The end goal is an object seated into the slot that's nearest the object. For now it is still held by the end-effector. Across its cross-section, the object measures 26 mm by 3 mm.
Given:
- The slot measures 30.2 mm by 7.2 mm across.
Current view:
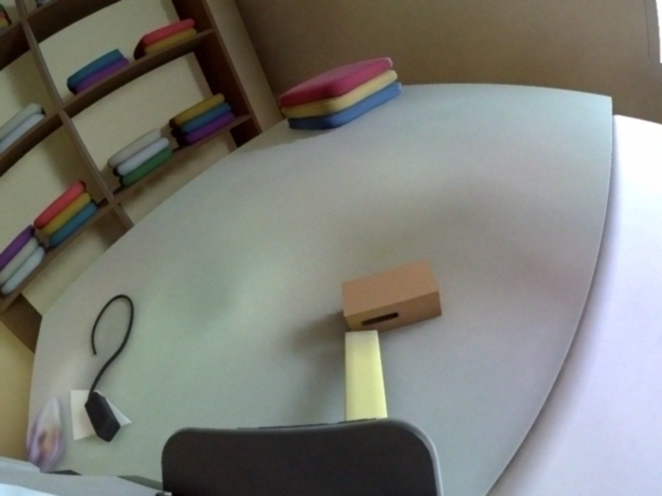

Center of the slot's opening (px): (380, 319)
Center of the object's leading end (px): (360, 332)
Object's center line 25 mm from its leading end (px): (362, 354)
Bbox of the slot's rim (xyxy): [360, 311, 399, 326]
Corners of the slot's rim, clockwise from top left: (360, 321), (397, 311), (399, 317), (362, 326)
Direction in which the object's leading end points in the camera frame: [0.03, -0.44, 0.90]
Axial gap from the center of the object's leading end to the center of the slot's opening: 3.9 mm
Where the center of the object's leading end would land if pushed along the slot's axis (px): (360, 328)
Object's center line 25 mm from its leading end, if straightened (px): (364, 358)
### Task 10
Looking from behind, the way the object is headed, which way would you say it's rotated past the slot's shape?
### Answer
Clockwise.
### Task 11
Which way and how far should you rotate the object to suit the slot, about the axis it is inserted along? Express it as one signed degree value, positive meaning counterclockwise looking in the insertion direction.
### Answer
+13°
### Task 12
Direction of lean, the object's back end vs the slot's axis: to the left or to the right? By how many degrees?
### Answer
2 degrees left
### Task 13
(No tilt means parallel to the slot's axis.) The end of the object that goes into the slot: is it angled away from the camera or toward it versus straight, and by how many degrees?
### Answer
Away from the camera, 12°
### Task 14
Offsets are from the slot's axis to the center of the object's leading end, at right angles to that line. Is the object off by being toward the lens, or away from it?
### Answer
Away from the lens, 8.5 mm.
